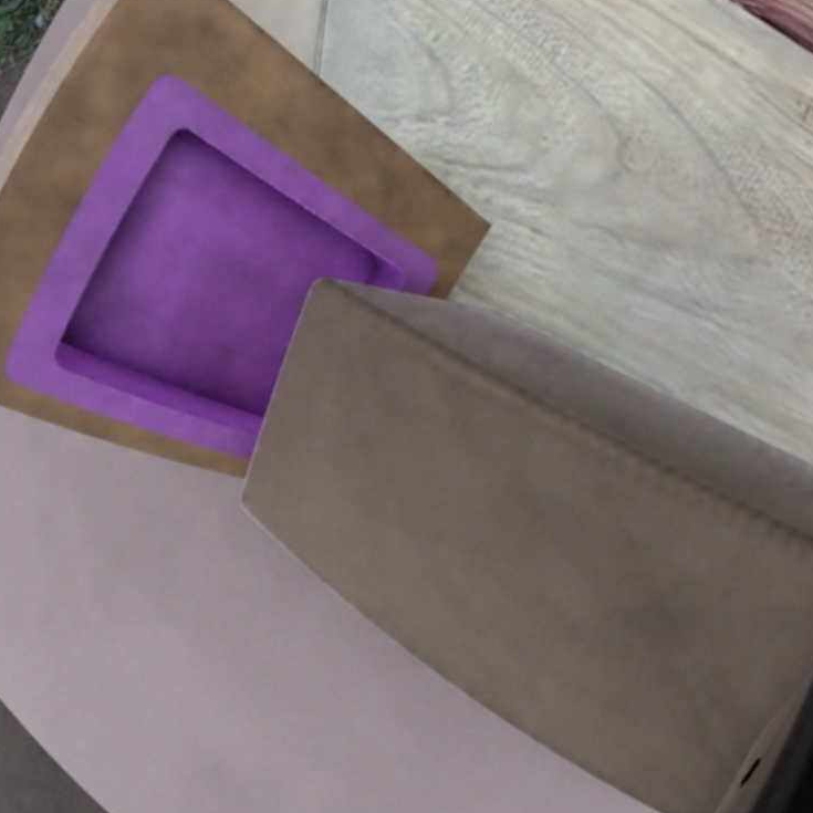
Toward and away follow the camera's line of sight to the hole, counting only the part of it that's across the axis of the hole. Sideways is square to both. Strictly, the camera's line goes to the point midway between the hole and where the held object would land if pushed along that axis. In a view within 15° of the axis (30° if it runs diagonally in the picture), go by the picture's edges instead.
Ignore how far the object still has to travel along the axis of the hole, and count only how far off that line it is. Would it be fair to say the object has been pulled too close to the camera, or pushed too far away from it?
pushed
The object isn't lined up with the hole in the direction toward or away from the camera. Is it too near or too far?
Too far
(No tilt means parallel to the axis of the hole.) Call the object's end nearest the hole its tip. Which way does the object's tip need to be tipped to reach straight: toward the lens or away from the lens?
Away from the lens, by 10°.
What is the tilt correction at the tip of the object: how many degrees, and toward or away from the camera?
10° away from the camera
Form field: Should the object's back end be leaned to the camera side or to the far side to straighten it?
The back end should be leaned 10° to the camera side.
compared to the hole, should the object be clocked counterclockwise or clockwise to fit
clockwise
